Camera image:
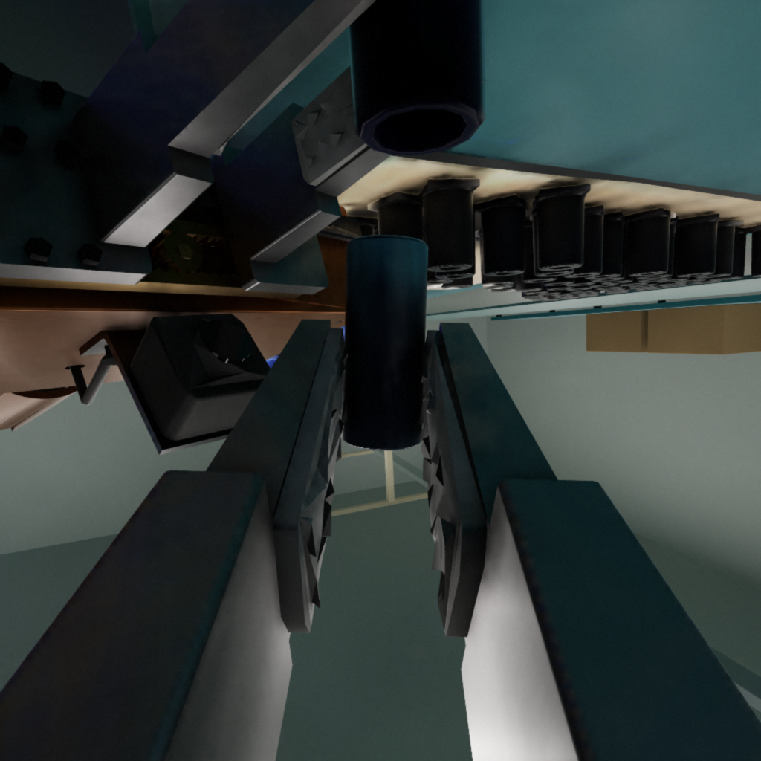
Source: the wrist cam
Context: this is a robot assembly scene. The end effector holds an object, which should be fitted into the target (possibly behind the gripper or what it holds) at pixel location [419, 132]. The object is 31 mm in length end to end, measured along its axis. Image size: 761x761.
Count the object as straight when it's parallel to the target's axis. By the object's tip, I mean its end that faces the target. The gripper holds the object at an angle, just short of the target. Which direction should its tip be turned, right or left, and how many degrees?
Left, 4.2 degrees
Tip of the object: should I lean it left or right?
Left.
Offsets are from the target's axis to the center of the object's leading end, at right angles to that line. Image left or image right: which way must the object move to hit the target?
Image right
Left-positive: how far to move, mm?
-6 mm
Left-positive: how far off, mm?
6 mm
